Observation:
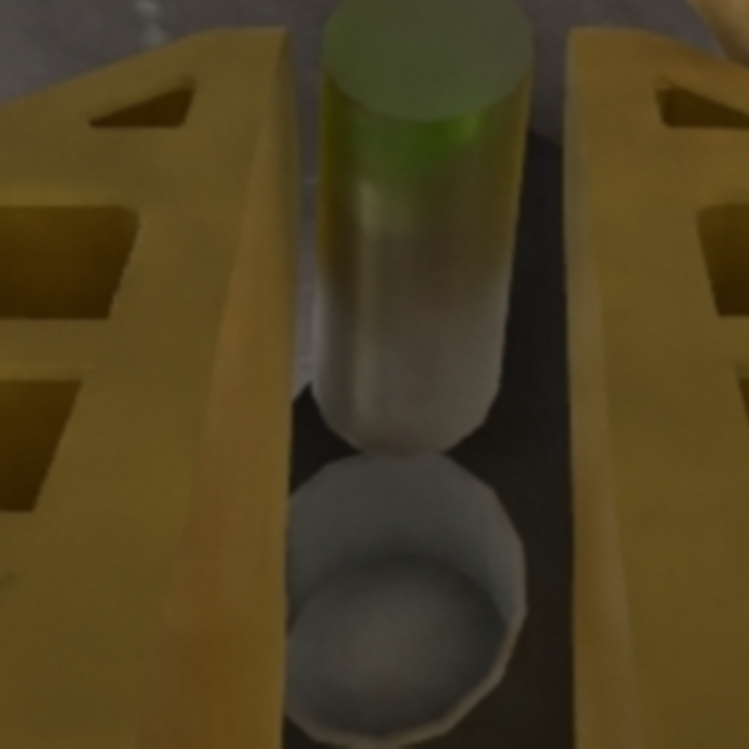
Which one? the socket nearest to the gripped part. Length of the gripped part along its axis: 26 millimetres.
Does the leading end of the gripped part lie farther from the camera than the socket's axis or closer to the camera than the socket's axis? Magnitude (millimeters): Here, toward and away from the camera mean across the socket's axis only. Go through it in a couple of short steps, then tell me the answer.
Leading end at (405, 372), socket at (384, 588)
Gap along the axis ≈ 11.1 mm
Pushed straight in, it lands at (414, 469)
Its miss has a component of 114.7 px farther from the camera
Scale that way ≈ 15.93 px/mm
Offset = 114.7 / 15.93 = 7.2 mm
So: farther, 7.2 mm
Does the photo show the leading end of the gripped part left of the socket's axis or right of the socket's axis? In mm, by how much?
right, 2.7 mm
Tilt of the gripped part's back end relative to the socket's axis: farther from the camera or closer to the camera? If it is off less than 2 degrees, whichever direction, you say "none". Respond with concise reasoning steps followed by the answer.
If it were straight, the gripped part would be seen about 31° from end-on
It's seen about 38° from end-on
Its back end leans 38 - 31 = 7° farther from the camera, so its leading end points closer to the camera
So: farther
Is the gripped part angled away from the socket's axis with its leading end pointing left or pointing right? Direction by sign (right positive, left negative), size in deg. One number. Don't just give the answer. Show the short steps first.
Leading end at (405, 372)
20 mm back along its center line: (419, 130)
If it were straight, that would be at (386, 163)
The difference has a component of 37.3 px right
At about 18.32 px/mm, that's 37.3 / 18.32 = 2.0 mm
Its back end leans asin(2.0 / 20) = 6° that way, so its leading end points left
So: -6
